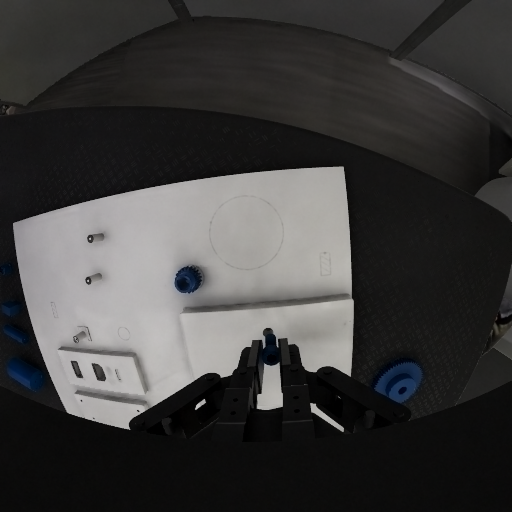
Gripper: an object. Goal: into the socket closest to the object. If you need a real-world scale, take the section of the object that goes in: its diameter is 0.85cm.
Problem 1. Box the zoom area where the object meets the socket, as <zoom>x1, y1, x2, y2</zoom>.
<zoom>220, 280, 320, 380</zoom>
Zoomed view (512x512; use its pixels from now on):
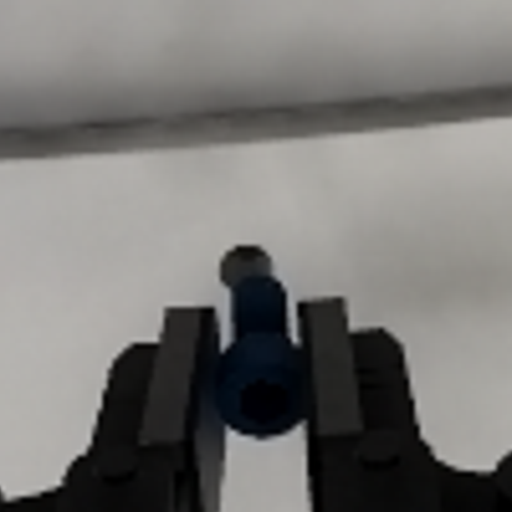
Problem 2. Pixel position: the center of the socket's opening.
(246, 270)
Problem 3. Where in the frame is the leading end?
(258, 295)
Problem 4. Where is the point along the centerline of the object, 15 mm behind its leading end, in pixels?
(260, 348)
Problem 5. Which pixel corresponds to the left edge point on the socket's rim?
(219, 271)
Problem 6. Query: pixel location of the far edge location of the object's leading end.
(259, 318)
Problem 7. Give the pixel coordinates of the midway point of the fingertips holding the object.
(261, 385)
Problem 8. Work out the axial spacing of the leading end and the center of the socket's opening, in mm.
17.8
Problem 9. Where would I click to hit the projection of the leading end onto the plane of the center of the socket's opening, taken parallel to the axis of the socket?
(257, 247)
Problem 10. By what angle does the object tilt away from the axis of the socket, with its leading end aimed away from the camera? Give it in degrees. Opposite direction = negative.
-4
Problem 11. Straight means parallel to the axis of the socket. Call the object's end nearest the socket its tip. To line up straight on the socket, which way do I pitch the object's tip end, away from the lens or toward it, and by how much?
Away from the lens, 4°
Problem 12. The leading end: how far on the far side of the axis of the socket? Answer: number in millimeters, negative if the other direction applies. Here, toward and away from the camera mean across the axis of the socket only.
-4.1
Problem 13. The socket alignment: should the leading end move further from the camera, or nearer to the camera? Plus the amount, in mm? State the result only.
4.1 mm further
